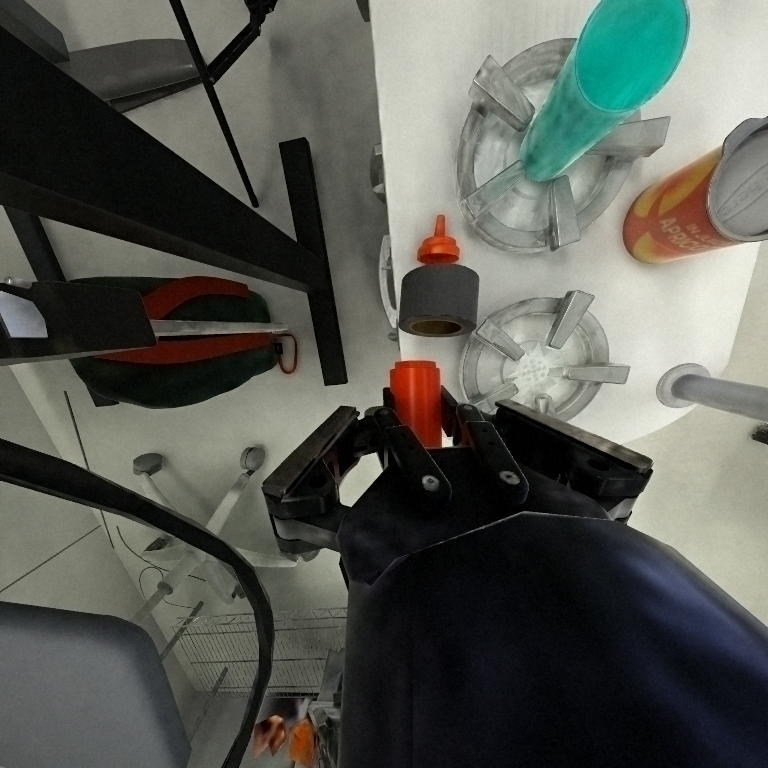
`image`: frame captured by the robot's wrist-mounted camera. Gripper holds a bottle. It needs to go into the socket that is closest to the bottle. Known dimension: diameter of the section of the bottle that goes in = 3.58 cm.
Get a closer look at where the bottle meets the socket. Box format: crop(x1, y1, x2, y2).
crop(330, 240, 530, 440)
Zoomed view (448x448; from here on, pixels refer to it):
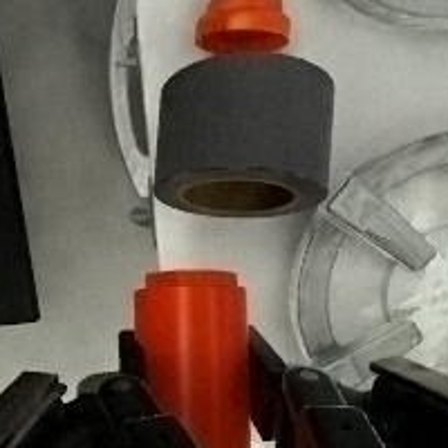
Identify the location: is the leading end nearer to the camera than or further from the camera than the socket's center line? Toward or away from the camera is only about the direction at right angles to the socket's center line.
nearer
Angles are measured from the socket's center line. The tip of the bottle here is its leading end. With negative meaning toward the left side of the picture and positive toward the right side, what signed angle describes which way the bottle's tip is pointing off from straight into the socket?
-4°
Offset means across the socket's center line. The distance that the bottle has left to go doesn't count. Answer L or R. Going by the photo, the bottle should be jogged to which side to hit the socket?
R
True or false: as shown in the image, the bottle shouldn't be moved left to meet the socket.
True
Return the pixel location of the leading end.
[189, 275]
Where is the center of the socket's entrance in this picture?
[237, 197]
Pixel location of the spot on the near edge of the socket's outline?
[240, 180]
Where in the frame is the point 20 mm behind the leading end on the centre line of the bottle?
[189, 338]
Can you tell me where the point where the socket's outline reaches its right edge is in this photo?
[293, 199]
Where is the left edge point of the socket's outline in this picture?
[182, 196]
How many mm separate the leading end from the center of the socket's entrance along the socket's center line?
29.5 mm
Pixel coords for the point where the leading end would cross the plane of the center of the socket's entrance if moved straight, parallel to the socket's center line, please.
[196, 183]
